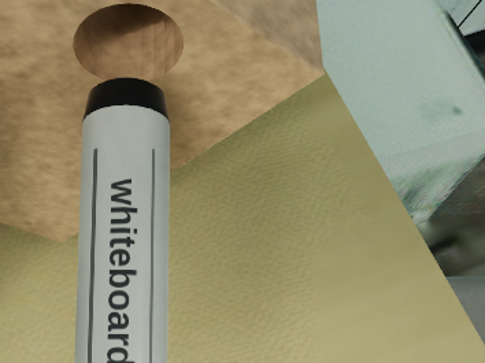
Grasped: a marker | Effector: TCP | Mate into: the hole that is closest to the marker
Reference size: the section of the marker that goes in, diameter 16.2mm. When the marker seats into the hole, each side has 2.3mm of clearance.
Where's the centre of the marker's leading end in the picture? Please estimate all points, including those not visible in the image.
(126, 94)
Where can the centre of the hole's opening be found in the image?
(128, 46)
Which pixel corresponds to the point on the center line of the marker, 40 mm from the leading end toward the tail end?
(122, 303)
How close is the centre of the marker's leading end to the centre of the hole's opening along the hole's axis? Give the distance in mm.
9.4 mm
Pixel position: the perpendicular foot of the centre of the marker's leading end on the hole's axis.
(128, 88)
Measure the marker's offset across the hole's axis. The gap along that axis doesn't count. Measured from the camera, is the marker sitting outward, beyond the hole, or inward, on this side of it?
Outward
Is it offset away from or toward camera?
Away
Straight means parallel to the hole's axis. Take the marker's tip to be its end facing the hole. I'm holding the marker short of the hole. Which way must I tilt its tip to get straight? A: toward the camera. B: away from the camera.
B
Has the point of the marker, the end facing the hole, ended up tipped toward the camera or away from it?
Toward the camera
